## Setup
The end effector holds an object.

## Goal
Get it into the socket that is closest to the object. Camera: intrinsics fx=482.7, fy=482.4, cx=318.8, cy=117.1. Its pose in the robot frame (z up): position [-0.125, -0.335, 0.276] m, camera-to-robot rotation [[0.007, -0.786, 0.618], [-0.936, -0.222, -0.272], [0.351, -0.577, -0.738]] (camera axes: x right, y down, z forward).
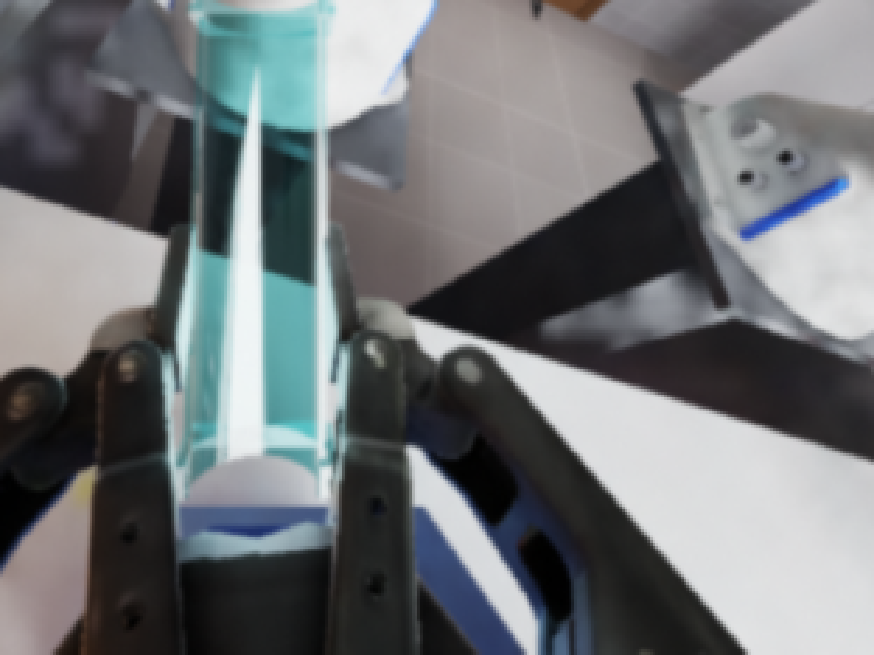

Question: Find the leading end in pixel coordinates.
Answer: [257, 471]
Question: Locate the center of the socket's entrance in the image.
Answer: [296, 565]
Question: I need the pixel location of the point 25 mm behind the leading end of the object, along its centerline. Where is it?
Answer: [259, 376]
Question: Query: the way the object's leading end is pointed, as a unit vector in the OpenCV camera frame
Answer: [0.00, 0.99, -0.13]
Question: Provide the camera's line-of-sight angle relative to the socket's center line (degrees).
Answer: 54
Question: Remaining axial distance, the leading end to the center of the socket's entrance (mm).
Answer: 19 mm
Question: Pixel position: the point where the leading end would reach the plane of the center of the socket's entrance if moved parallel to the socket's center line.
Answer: [242, 544]
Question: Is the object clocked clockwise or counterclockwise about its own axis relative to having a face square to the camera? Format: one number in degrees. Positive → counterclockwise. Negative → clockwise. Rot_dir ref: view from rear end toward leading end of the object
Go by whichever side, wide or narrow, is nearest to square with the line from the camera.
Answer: -5
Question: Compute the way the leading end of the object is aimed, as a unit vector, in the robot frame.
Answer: [-0.86, -0.18, -0.48]
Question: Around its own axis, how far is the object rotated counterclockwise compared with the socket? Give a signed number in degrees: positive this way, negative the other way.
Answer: -16
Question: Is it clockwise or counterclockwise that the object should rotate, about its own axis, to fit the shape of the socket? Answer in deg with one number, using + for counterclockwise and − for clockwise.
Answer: 16
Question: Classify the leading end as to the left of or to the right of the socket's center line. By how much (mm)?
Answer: 15 mm left
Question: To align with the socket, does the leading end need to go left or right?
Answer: Right
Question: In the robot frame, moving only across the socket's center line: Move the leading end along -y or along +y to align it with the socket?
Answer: -y
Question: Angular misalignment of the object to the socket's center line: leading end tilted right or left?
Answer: Right
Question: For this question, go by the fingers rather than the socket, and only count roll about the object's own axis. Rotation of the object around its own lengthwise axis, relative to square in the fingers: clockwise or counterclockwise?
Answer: Clockwise
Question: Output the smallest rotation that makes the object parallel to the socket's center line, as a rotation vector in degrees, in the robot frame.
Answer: [6, -4, -9]
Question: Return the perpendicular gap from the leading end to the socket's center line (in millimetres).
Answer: 15
